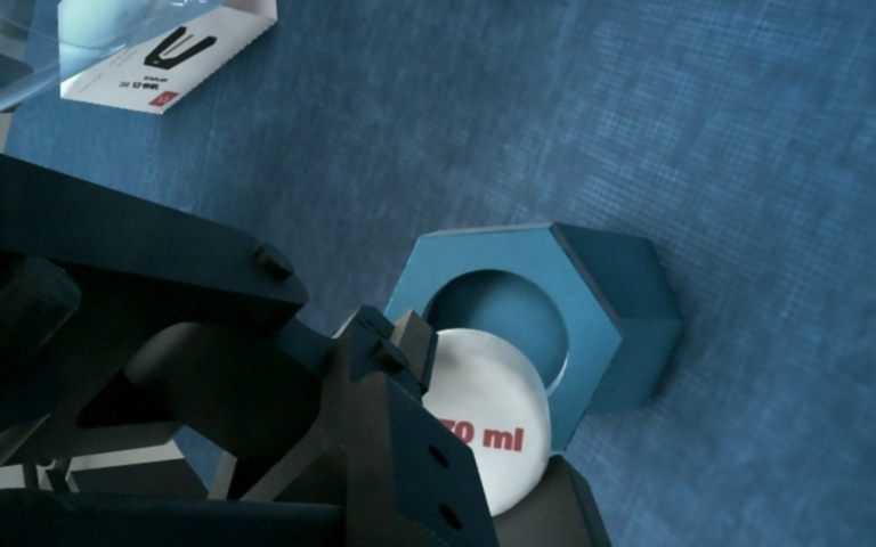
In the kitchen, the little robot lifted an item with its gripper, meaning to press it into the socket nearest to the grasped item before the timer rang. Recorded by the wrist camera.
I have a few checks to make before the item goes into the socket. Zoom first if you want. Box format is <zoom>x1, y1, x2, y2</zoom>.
<zoom>270, 137, 680, 547</zoom>
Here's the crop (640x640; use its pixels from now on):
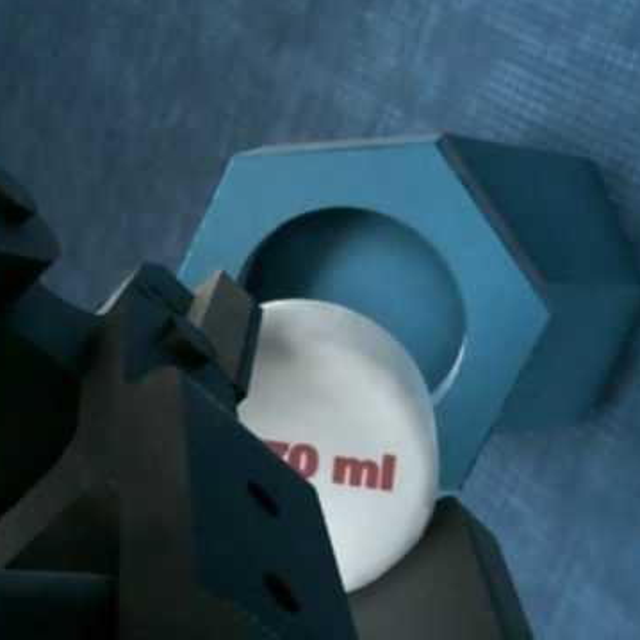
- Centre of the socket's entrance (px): (346, 323)
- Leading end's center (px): (305, 418)
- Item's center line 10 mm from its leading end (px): (301, 451)
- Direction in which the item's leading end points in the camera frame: [0.09, -0.23, 0.97]
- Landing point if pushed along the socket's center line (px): (331, 370)
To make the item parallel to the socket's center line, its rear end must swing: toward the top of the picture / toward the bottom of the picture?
Up
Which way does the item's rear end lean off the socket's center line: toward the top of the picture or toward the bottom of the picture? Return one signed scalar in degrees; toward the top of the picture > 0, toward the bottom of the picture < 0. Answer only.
-7
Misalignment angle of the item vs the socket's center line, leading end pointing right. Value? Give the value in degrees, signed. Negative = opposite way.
-5
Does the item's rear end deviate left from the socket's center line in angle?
No
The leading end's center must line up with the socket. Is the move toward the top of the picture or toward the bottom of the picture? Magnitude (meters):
0.007 m up
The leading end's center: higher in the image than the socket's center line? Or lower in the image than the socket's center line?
Lower
